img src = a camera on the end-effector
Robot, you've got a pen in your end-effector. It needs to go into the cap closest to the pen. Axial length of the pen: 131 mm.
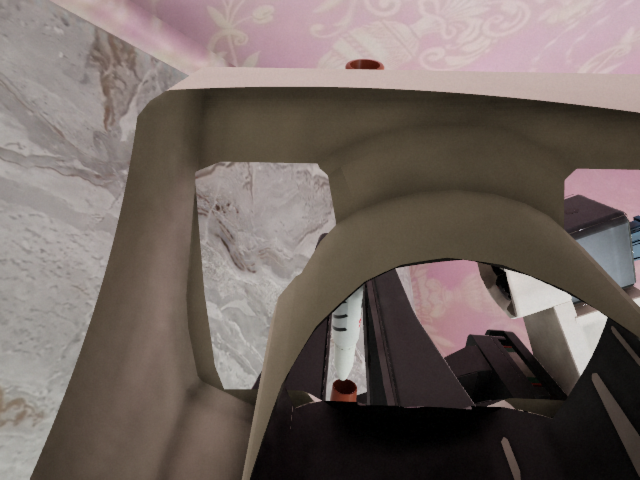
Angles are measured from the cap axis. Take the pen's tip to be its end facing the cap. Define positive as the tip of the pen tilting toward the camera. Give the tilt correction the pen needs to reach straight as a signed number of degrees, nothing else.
23
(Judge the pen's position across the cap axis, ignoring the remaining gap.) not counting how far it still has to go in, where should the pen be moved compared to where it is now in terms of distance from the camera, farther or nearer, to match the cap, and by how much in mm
farther, 2.1 mm
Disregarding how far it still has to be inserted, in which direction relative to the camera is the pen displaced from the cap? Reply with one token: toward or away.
toward
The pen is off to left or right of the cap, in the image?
Left
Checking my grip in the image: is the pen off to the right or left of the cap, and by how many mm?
Left, 1.4 mm
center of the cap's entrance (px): (344, 386)
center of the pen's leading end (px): (342, 379)
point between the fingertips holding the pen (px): (349, 249)
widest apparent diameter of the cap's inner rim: 22 px
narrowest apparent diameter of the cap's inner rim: 14 px
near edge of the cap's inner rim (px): (343, 393)
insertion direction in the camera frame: [-0.09, 0.94, 0.34]
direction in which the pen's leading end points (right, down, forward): [0.00, 0.74, 0.67]
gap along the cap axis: 4.9 mm
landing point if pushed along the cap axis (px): (341, 389)
